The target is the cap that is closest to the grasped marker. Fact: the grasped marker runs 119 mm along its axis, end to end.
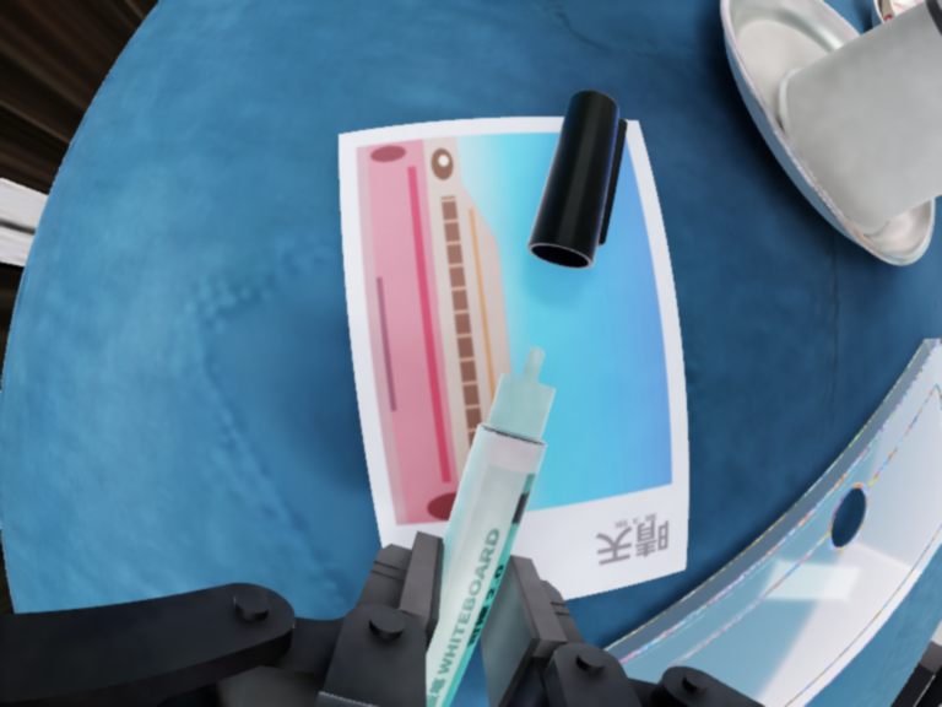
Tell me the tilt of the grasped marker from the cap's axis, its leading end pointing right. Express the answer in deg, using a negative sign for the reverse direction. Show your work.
Leading end at (538, 347)
50 mm back along its center line: (474, 553)
If it were straight, that would be at (477, 551)
The difference has a component of 2.5 px left
At about 4.26 px/mm, that's 2.5 / 4.26 = 0.6 mm
Its back end leans asin(0.6 / 50) = 1° that way, so its leading end points right
So: 1

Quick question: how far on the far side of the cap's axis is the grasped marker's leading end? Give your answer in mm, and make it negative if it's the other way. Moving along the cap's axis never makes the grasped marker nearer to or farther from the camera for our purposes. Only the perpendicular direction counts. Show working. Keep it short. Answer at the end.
Leading end at (538, 347), cap at (560, 256)
Gap along the axis ≈ 22.1 mm
Pushed straight in, it lands at (562, 254)
Its miss has a component of 2.5 px closer to the camera
Scale that way ≈ 1.26 px/mm
Offset = 2.5 / 1.26 = 2.0 mm
So: -2.0

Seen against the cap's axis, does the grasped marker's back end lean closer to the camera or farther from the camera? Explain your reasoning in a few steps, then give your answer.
Leading end at (538, 347)
50 mm back along its center line: (474, 553)
If it were straight, that would be at (477, 551)
The difference has a component of 3.4 px closer to the camera
At about 1.74 px/mm, that's 3.4 / 1.74 = 2.0 mm
Its back end leans asin(2.0 / 50) = 2° that way, so its leading end points farther from the camera
So: closer
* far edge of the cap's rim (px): (558, 264)
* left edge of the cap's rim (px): (531, 249)
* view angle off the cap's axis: 73°
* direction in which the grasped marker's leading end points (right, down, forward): [0.29, -0.96, 0.06]
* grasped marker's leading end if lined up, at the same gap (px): (536, 347)
